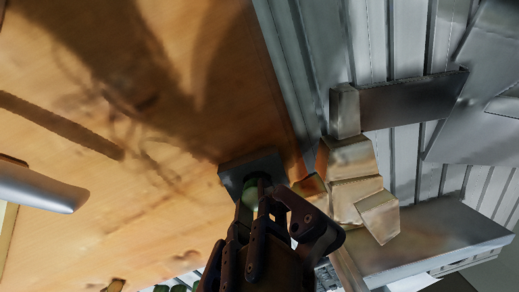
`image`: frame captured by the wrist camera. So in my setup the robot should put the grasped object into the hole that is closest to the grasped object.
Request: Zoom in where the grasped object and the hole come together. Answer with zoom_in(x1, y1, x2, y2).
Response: zoom_in(210, 150, 310, 250)
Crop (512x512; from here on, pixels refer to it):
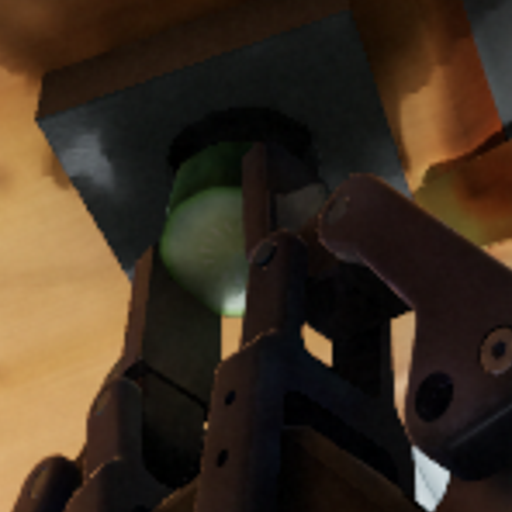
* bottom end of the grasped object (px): x=241, y=204
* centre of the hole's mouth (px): x=242, y=170
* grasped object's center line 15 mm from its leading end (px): x=237, y=239
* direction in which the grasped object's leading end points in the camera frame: [0.05, -0.30, 0.95]
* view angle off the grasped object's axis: 33 deg
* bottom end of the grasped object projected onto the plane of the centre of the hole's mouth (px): x=238, y=186
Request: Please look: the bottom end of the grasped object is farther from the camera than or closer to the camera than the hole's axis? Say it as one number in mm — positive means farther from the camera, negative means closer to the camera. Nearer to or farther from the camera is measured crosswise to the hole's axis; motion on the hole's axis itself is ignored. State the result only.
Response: 5.2
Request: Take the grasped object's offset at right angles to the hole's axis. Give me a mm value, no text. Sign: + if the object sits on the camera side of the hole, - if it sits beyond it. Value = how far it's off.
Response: -5.2
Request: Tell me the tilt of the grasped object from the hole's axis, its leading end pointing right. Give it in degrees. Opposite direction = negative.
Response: 8
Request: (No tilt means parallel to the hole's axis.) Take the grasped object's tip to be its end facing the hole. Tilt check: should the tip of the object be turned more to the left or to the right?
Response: left
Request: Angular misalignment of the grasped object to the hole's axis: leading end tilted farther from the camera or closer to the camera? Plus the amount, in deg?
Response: farther, 11 deg
